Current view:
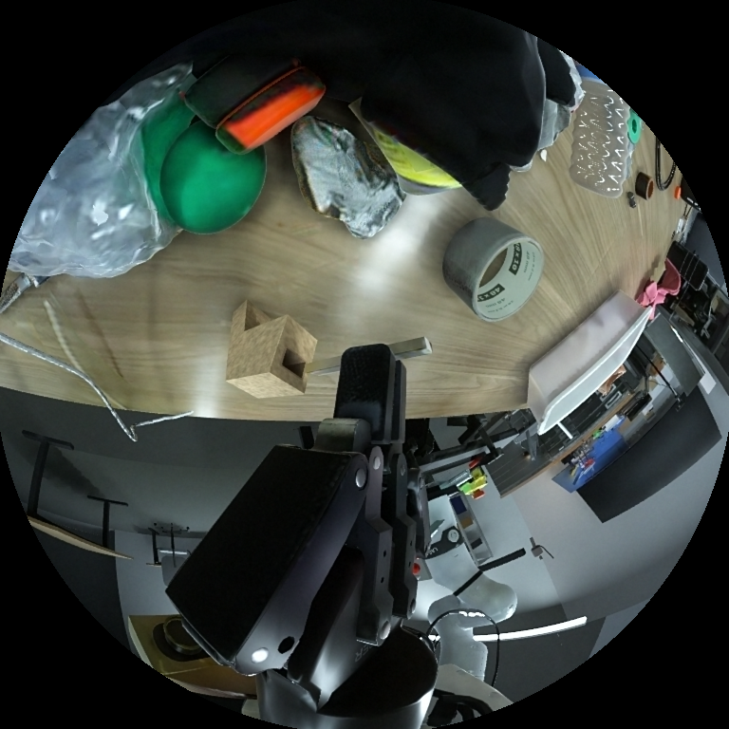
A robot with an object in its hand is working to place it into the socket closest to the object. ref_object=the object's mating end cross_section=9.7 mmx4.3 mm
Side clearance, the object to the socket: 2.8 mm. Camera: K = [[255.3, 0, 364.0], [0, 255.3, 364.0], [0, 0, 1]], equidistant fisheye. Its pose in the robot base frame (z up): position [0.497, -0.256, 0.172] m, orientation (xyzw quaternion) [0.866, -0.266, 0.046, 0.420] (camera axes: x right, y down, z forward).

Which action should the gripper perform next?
Tilt the object's tail end 2.4 degrees down in the image and 3.2 degrees closer to the camera, pivoting on its leading end. Turn it 15.6 degrees clockwise, as seen from its tail end. Move the object 4.8 mm up in the image. Then slide it straight in.
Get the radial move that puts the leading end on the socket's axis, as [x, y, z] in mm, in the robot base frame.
[1.9, 2.2, -3.9]
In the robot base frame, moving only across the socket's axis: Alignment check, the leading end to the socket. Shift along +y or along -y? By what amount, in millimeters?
+y, 2.2 mm
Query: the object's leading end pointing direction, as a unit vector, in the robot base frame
[-0.91, -0.04, -0.42]
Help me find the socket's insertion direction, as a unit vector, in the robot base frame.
[-0.88, -0.06, -0.48]
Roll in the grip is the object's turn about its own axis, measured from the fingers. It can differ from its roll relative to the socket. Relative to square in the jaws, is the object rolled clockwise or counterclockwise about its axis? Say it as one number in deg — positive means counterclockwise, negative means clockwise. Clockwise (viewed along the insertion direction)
12.0
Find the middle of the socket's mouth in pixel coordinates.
[294, 363]
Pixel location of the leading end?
[311, 370]
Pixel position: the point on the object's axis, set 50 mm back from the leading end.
[411, 348]
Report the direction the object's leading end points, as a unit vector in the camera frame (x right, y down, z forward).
[-0.88, 0.18, 0.43]
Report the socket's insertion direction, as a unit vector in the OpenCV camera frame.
[-0.87, 0.13, 0.48]
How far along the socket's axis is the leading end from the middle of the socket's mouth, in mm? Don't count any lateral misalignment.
11.5 mm
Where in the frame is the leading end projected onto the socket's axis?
[310, 360]
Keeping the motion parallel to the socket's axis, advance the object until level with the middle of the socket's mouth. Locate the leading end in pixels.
[294, 372]
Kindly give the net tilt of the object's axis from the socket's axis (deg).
3.9 degrees
